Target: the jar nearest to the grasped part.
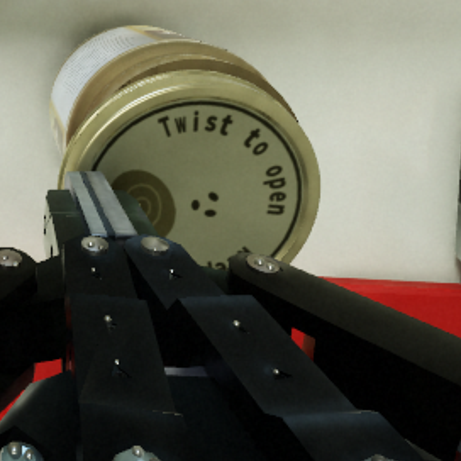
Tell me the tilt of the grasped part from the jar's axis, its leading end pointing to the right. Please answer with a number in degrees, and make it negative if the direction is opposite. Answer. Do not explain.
-3
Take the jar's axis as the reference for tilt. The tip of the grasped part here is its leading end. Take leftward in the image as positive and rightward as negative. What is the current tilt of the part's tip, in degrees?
3°
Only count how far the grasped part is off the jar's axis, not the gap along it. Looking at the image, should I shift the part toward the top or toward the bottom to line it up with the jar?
Shift it toward the top of the image.
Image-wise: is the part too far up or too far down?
Too far down
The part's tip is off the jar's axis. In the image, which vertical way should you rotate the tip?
Down
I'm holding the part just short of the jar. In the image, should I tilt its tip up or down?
Down
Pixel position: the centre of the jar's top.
[192, 164]
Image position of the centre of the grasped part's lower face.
[180, 188]
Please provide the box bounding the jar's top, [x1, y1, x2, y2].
[83, 58, 306, 265]
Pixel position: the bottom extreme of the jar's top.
[186, 266]
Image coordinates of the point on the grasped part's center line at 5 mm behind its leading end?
[187, 196]
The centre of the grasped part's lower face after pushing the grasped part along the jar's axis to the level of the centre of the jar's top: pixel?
[172, 179]
